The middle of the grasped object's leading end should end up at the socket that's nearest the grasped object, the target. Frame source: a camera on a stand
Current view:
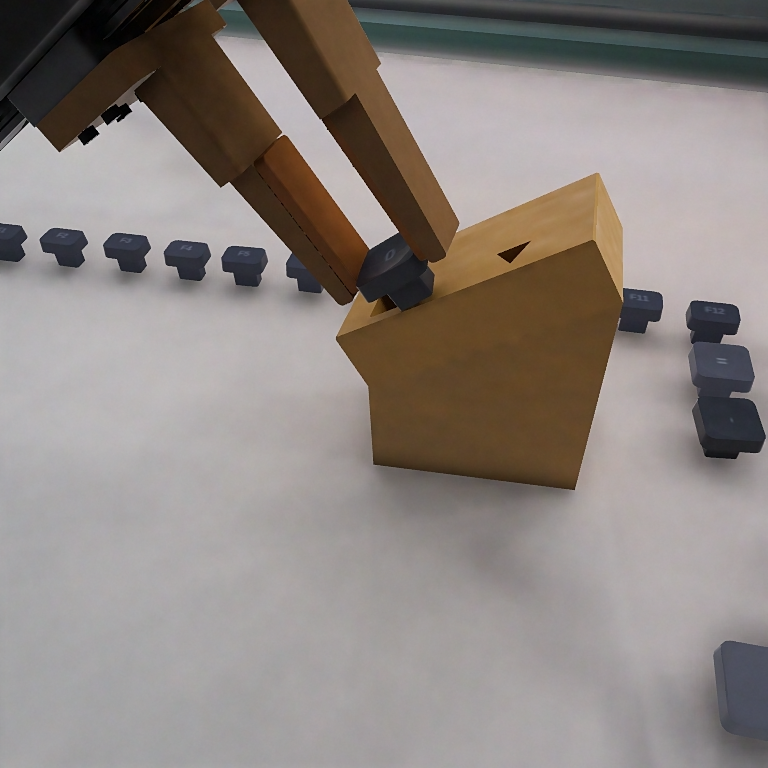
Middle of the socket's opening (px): [391, 300]
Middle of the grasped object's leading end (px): [417, 292]
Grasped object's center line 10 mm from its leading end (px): [391, 259]
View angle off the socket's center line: 69°
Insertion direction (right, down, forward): [0.51, 0.74, 0.44]
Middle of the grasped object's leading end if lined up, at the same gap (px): [388, 295]
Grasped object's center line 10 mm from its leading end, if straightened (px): [395, 255]
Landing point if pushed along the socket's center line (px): [420, 297]

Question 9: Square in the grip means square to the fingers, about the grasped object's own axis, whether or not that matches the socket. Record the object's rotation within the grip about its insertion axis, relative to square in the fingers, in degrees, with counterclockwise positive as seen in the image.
+7°

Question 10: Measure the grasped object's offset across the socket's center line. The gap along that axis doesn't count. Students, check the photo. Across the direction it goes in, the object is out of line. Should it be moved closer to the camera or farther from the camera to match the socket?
Farther

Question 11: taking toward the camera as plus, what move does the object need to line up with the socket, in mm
-8.0 mm

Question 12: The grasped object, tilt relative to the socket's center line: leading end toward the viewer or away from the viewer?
Away

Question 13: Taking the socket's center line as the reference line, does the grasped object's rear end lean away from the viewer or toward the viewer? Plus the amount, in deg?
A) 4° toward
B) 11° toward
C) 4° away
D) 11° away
A

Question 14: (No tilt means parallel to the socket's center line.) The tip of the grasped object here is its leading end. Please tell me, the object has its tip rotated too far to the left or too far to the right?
Too far to the right.

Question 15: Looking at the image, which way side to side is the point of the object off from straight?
Right

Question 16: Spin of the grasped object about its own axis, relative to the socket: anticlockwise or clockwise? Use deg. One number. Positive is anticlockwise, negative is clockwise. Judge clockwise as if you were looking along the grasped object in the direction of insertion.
+5
